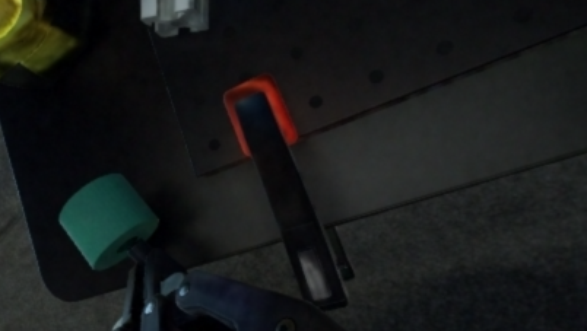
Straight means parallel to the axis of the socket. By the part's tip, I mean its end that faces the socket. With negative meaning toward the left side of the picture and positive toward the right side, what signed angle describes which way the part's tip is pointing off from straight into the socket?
-8°

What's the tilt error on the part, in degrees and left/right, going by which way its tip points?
8° left

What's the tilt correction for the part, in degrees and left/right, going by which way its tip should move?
8° right

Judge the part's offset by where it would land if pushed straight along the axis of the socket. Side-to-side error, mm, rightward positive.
2.3 mm

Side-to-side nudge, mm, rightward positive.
-2.3 mm

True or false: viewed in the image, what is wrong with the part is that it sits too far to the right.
True

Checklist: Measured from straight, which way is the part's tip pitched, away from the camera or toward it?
The tip is pitched 16° toward the camera.

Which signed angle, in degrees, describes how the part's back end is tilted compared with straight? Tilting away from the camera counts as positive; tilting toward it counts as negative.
+16°

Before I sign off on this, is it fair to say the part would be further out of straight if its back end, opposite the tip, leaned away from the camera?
Yes
